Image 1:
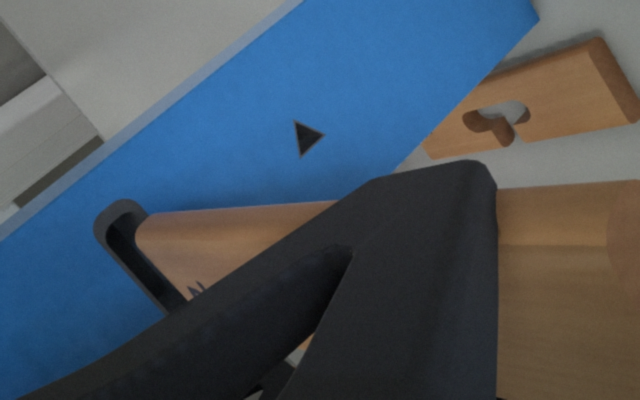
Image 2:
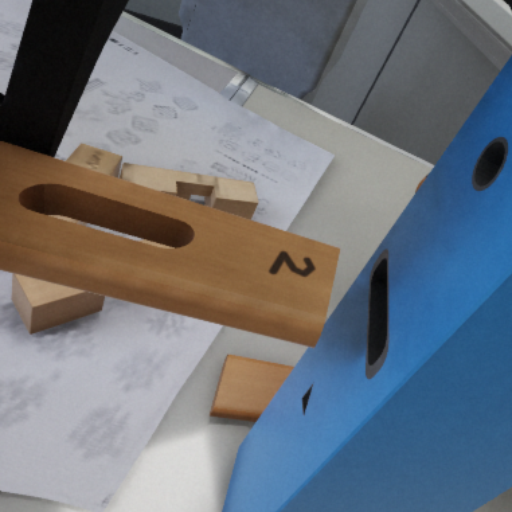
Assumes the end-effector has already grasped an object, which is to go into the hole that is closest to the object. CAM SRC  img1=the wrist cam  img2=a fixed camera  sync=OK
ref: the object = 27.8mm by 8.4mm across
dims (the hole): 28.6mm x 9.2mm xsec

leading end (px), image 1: (191, 272)
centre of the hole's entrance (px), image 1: (161, 270)
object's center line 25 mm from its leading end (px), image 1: (258, 279)
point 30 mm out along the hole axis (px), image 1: (212, 283)
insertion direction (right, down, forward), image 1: [-0.49, 0.02, 0.87]
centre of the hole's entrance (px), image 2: (377, 307)
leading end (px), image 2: (328, 293)
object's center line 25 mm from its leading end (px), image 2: (217, 261)
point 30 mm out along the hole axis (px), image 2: (251, 267)
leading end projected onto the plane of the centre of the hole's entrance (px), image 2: (374, 307)
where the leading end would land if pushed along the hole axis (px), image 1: (172, 268)
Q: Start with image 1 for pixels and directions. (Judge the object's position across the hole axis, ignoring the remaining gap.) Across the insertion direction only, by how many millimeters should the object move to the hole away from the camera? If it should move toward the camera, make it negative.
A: -2 mm
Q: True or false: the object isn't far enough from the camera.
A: False
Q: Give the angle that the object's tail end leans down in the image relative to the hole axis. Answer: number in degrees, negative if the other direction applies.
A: -3
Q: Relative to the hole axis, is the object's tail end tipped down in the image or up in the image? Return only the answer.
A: up
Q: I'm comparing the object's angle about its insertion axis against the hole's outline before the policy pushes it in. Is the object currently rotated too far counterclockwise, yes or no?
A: Yes.
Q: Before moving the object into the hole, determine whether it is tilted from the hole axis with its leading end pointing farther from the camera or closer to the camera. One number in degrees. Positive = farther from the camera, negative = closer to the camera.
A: -6
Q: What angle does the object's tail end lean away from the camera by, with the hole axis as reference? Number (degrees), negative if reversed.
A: 6
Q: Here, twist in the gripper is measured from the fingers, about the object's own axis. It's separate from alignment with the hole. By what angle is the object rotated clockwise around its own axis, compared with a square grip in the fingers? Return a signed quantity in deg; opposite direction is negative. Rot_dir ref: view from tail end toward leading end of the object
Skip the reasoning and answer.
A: -1
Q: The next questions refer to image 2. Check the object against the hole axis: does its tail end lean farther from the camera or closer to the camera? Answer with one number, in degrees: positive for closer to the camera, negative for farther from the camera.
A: -7
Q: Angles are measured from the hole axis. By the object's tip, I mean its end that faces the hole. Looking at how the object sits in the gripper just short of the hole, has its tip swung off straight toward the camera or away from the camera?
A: Its tip has swung 7° toward the camera.
